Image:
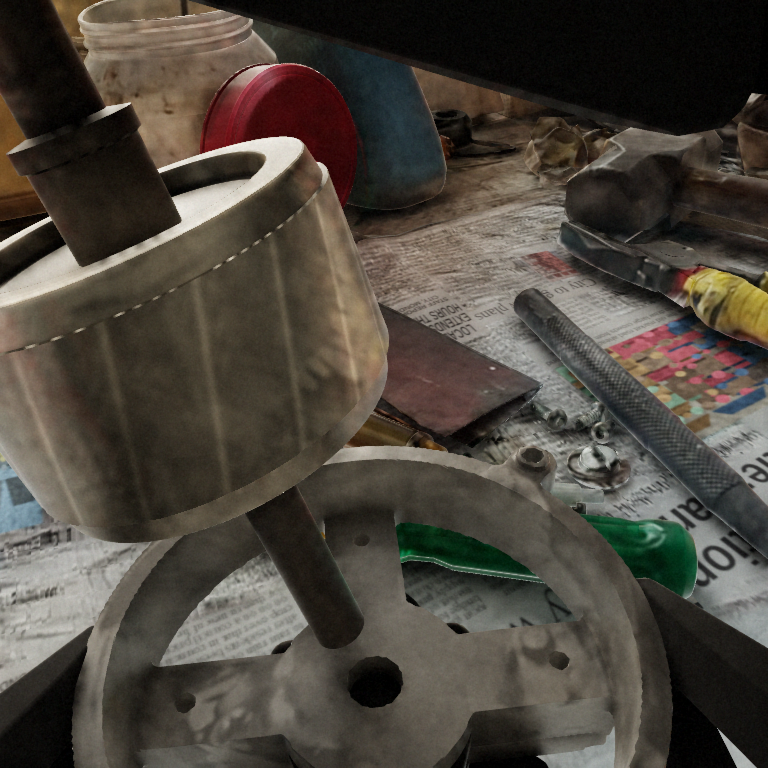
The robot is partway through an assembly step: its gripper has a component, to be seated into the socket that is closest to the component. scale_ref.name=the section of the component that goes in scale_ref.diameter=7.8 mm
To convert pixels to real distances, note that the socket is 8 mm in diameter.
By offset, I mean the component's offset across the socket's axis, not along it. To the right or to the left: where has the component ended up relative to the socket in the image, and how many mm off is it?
To the left, 4.4 mm
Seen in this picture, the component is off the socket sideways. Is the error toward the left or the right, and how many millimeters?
Toward the left, 4.4 mm
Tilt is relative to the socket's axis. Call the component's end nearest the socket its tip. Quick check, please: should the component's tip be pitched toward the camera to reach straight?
No
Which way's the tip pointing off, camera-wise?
Toward the camera.
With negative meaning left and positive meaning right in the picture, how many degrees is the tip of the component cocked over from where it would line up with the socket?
16°
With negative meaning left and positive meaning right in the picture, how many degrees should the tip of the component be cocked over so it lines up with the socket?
-16°
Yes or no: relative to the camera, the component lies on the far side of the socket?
Yes
